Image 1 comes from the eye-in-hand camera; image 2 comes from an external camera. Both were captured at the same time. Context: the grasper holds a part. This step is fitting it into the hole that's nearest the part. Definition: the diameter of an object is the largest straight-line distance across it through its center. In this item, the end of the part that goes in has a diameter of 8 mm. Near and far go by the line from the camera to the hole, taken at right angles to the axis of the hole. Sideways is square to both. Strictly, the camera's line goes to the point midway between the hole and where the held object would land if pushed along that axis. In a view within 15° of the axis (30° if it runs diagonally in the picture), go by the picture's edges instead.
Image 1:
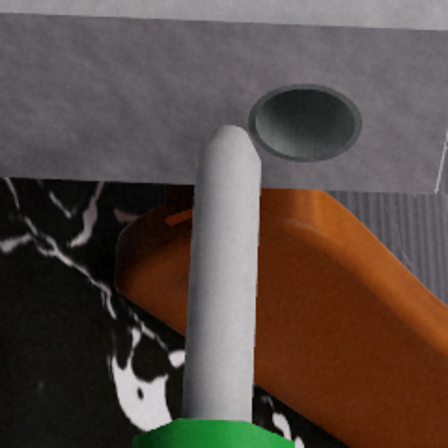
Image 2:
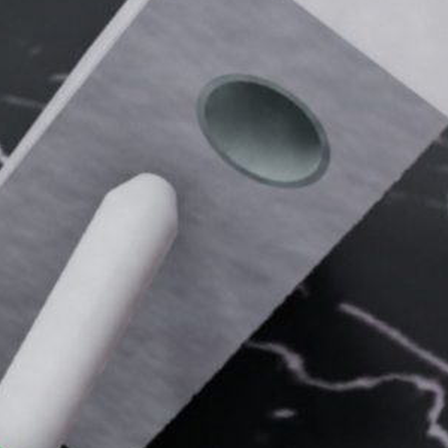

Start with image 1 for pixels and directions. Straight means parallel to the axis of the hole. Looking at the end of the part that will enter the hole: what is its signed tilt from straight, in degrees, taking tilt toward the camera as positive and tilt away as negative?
5°

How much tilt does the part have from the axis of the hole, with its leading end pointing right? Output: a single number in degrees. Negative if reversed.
-1

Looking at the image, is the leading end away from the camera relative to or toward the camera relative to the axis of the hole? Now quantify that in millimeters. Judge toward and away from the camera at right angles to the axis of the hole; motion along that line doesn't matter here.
toward, 4.7 mm

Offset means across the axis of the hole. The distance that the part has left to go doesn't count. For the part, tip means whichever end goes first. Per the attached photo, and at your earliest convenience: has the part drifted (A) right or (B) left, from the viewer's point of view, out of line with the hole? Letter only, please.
B

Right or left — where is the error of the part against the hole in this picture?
Left
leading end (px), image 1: (229, 135)
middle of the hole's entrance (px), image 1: (305, 124)
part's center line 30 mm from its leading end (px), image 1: (219, 352)
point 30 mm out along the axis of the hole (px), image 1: (298, 321)
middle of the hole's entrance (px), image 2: (262, 131)
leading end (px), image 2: (155, 188)
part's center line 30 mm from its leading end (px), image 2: (36, 404)
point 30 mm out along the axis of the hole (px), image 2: (125, 333)
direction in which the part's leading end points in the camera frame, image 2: [0.38, -0.68, 0.62]
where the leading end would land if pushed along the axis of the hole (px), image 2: (184, 147)
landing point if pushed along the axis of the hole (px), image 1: (232, 94)
